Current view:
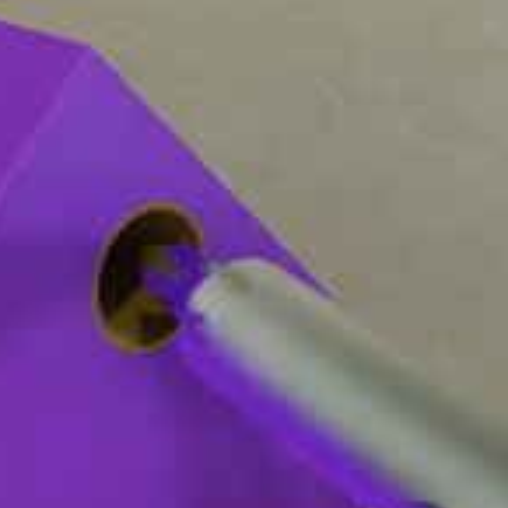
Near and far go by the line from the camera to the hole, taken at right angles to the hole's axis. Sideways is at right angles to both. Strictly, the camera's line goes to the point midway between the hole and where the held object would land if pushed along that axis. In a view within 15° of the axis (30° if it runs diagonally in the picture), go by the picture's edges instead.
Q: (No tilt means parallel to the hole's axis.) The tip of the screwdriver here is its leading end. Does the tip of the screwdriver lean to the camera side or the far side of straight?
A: It leans to the far side, by 9.1°.
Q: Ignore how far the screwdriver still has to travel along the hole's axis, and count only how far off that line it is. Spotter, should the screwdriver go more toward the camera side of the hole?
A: No
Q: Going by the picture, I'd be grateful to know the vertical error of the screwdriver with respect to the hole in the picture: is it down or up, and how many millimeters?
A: Up, 1 mm
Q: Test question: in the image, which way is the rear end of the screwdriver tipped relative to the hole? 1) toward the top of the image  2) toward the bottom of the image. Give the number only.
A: 2
